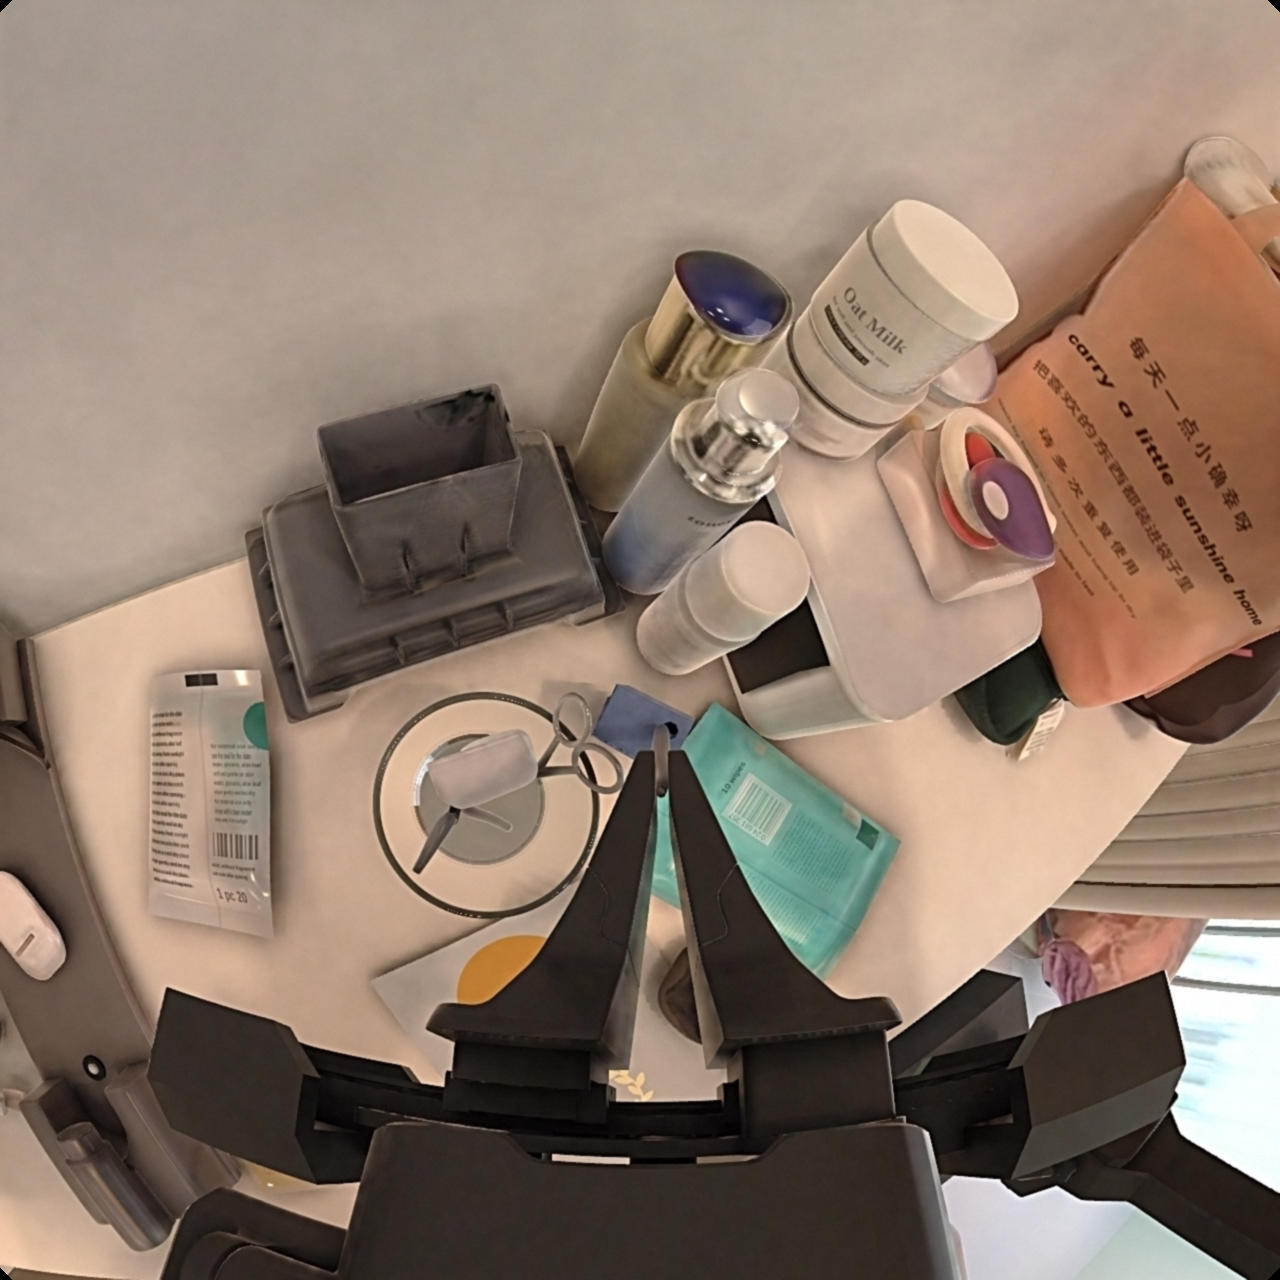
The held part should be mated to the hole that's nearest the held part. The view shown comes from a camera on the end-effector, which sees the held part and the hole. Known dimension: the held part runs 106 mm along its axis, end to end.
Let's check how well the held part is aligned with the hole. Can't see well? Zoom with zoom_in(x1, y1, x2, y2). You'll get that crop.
zoom_in(620, 680, 720, 780)
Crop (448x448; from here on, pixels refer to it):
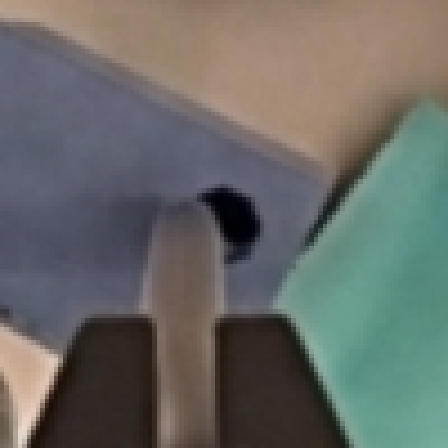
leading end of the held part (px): [187, 226]
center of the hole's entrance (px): [222, 226]
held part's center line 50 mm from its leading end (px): [188, 323]
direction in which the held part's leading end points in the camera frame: [0.03, 0.01, 1.00]
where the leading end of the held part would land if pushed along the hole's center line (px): [188, 225]
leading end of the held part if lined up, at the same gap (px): [221, 228]
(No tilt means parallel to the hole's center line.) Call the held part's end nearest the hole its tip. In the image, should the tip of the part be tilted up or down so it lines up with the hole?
down
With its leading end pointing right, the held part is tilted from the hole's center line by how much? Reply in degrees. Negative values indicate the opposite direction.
-4.2
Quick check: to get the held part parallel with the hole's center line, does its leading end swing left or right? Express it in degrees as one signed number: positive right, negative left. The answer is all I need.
+4.2
